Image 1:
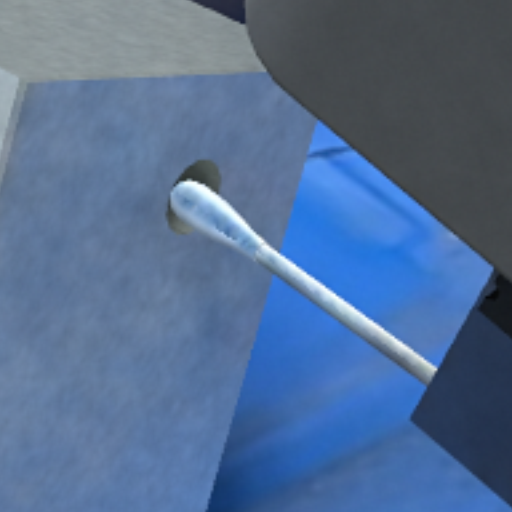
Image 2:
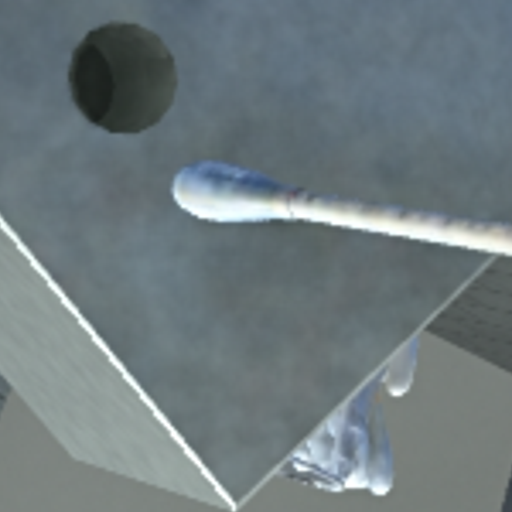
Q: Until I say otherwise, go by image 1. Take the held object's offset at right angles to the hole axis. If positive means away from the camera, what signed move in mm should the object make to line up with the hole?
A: +9 mm

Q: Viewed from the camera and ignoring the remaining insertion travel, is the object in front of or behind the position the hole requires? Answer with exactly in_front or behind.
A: in_front

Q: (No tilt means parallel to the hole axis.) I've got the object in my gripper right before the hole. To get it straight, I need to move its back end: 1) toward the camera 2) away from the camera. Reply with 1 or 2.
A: 2

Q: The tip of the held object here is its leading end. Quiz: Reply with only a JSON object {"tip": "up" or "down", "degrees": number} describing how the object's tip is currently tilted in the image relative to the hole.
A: {"tip": "up", "degrees": 7}

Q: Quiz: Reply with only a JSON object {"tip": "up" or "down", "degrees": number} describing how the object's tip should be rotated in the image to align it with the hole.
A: {"tip": "down", "degrees": 7}

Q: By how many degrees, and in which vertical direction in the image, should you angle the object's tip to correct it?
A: 7° down
